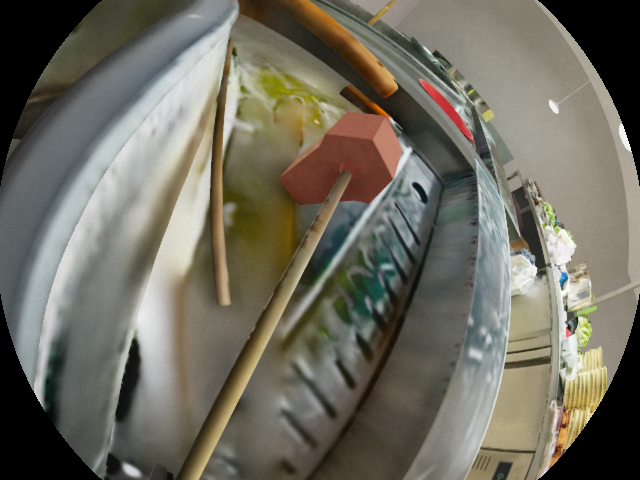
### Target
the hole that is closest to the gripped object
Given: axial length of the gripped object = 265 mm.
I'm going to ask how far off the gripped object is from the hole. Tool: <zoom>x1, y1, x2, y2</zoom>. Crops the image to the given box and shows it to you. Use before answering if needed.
<zoom>300, 160, 400, 260</zoom>
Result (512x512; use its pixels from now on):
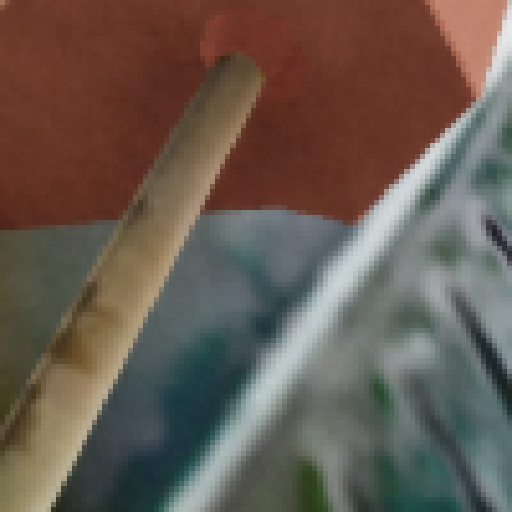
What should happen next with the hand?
It's lined up and straight, so guide it straight in.
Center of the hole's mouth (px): (253, 56)
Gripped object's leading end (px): (240, 69)
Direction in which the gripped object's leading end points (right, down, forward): [0.38, -0.75, 0.54]
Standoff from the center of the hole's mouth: 0.5 mm
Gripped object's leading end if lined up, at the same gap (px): (251, 60)
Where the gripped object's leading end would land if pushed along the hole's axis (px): (242, 66)
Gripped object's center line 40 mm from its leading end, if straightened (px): (38, 412)
